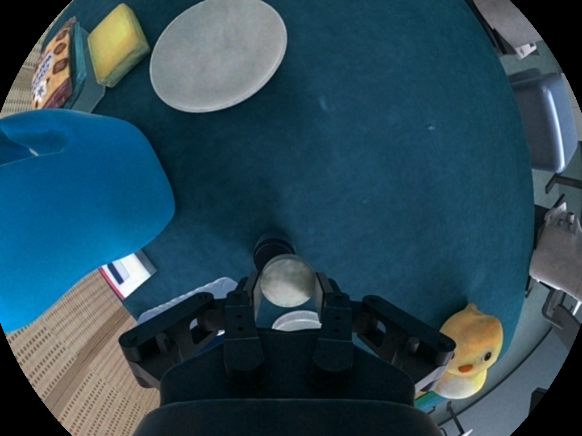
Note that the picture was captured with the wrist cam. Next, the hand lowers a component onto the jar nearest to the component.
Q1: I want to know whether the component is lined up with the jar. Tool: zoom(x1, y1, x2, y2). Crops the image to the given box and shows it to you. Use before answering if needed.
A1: zoom(230, 200, 360, 330)
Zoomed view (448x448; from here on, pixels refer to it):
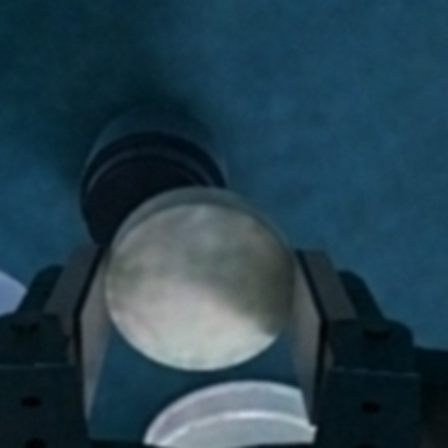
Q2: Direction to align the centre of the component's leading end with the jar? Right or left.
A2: Left
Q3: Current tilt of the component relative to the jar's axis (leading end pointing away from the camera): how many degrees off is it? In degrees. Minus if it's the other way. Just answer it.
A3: +4
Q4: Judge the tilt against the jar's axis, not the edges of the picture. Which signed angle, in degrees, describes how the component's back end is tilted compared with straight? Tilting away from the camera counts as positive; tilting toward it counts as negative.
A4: -4°
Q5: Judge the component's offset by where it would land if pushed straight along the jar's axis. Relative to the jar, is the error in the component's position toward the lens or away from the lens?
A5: Toward the lens
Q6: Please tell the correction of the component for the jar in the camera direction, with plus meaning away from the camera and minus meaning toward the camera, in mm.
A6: +2.6 mm
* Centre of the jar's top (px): (150, 220)
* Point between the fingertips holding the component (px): (199, 300)
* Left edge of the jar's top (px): (83, 215)
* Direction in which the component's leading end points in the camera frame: [-0.01, -0.18, 0.98]
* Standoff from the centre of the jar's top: 0.0271 m
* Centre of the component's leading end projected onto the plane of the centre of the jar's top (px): (200, 215)
